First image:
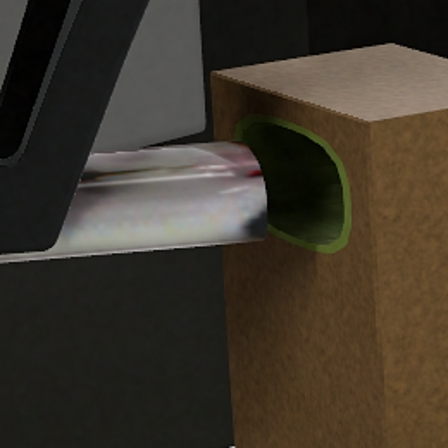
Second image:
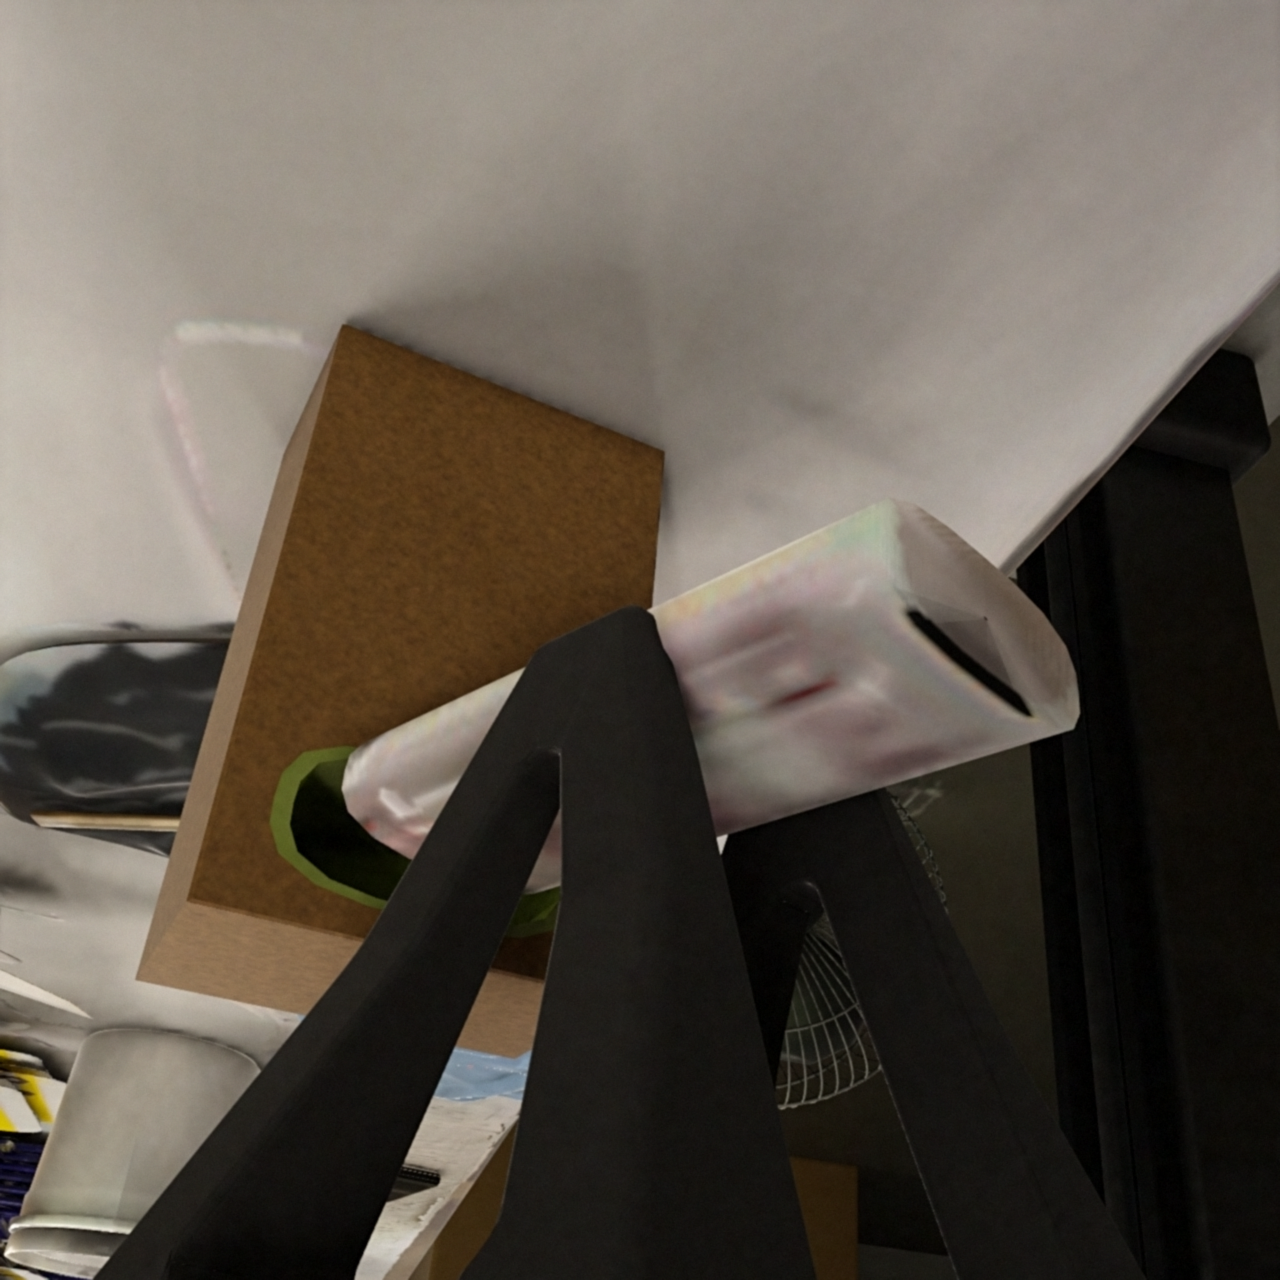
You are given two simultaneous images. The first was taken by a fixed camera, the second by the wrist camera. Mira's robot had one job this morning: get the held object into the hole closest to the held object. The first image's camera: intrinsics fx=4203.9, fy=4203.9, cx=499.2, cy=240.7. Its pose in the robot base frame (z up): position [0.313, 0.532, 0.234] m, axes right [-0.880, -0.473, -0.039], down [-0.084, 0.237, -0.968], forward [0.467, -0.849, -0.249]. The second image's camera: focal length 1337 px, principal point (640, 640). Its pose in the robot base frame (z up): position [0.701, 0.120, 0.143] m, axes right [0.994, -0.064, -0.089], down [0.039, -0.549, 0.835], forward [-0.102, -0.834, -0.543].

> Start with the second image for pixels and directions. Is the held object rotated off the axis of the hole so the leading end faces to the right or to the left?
left

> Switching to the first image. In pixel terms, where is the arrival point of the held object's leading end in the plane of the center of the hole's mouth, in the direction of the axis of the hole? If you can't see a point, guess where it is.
(291, 182)

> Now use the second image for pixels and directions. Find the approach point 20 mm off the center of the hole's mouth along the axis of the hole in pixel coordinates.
(494, 781)

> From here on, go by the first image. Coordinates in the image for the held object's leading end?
(251, 189)

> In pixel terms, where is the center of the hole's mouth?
(290, 182)

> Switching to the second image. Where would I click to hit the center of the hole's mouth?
(433, 841)

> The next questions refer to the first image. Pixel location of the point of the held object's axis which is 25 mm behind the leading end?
(96, 202)

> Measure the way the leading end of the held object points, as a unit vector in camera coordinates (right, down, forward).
[0.98, -0.08, 0.20]

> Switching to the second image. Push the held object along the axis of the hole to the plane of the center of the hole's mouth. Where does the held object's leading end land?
(430, 841)

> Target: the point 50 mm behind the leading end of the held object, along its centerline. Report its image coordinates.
(776, 697)

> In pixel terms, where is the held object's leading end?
(451, 820)

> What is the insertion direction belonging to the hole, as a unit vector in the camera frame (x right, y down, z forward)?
[-0.46, 0.45, 0.77]

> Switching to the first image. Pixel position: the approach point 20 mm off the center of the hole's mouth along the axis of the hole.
(179, 202)

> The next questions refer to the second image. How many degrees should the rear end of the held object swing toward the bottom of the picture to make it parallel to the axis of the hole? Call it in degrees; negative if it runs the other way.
-2

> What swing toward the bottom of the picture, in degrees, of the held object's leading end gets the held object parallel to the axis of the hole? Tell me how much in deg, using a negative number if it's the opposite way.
2

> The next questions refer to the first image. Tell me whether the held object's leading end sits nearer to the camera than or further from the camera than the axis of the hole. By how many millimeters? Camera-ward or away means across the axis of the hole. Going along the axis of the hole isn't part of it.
nearer, 0.4 mm
